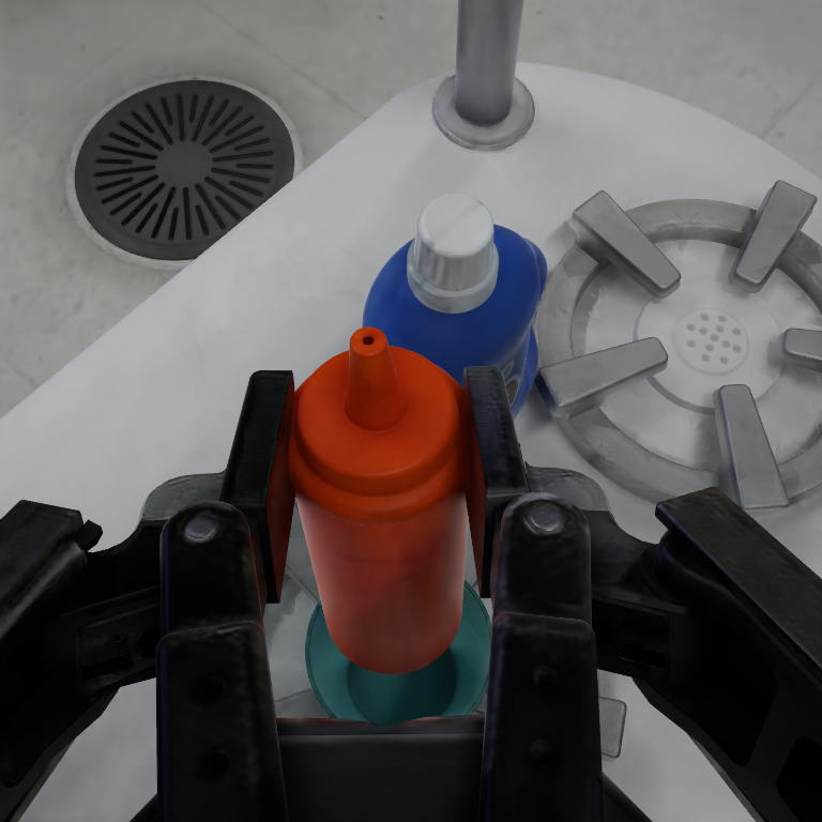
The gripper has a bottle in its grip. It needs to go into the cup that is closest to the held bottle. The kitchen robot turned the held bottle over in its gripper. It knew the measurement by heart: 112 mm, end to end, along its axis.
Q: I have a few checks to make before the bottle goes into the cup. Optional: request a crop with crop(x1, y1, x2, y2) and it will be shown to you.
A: crop(140, 290, 650, 800)
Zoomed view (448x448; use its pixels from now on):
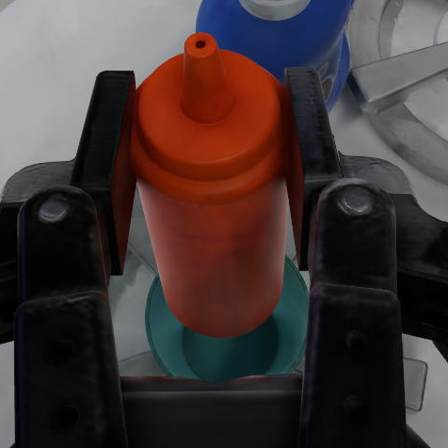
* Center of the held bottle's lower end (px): (222, 279)
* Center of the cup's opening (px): (228, 313)
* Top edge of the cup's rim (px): (228, 234)
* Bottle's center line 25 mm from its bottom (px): (219, 244)
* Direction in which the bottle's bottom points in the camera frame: [0.02, 0.55, 0.83]

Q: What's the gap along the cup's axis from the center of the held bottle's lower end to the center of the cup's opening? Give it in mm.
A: Unclear when looking along the axis: probably 0 to 18 mm. A look from the side would help.
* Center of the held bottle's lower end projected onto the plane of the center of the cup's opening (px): (223, 282)
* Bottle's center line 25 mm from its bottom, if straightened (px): (220, 262)

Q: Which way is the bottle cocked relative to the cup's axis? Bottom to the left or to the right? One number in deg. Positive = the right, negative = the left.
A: 1

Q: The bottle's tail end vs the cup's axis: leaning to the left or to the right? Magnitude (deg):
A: 1° left

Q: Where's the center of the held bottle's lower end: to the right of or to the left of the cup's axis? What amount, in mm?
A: 1.6 mm left

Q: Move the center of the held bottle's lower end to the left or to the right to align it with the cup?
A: Right

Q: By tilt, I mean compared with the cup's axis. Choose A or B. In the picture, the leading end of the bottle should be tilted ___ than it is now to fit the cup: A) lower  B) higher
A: B

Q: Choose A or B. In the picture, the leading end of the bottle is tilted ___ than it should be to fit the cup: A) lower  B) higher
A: A

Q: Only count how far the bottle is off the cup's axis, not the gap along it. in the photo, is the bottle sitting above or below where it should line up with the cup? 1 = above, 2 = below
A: 1
